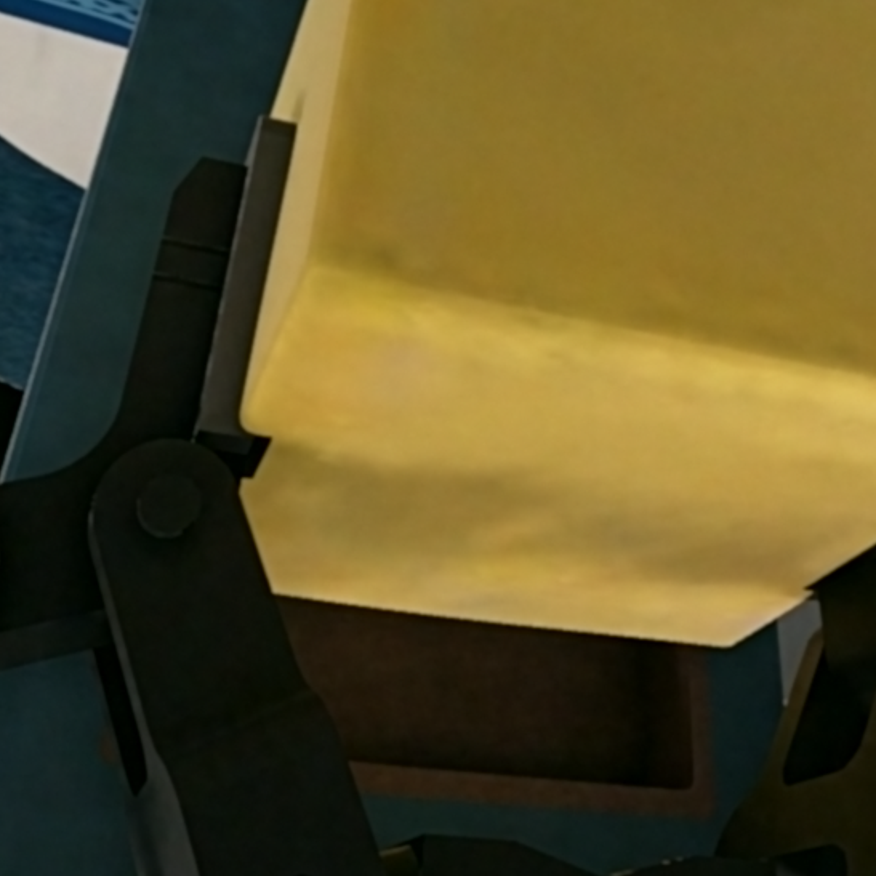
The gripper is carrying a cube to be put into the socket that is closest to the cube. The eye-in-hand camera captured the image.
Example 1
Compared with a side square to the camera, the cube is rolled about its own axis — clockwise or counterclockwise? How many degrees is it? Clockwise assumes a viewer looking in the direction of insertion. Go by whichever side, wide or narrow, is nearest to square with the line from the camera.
28° counterclockwise
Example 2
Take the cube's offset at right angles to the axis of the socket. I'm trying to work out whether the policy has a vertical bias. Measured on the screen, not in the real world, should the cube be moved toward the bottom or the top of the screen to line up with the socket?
Bottom
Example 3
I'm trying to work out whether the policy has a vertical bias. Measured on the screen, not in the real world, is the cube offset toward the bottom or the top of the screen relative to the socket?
Top
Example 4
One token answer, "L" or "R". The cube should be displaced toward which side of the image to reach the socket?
R
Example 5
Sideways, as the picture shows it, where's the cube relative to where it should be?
Too far left
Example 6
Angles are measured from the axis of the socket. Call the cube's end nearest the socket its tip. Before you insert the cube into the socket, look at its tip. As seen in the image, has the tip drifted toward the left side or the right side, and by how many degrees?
The right side, 5 degrees
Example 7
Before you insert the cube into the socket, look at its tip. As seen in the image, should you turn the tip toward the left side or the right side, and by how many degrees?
The left side, 5 degrees
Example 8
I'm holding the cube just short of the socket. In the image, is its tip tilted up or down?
Down
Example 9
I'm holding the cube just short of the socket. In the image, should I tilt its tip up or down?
Up
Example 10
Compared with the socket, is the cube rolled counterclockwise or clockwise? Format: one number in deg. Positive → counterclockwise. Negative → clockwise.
0
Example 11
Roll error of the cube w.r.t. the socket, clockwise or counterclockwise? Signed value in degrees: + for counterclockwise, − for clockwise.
0
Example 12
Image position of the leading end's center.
x=479, y=364
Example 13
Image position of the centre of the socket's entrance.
x=455, y=472
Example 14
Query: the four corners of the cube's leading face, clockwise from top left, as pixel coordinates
x=269, y=120, x=684, y=213, x=730, y=655, x=179, y=586
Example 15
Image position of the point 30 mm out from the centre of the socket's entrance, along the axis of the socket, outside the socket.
x=546, y=402
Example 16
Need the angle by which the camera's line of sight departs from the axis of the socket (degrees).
28
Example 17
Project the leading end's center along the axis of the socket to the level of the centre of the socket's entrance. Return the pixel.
x=443, y=397
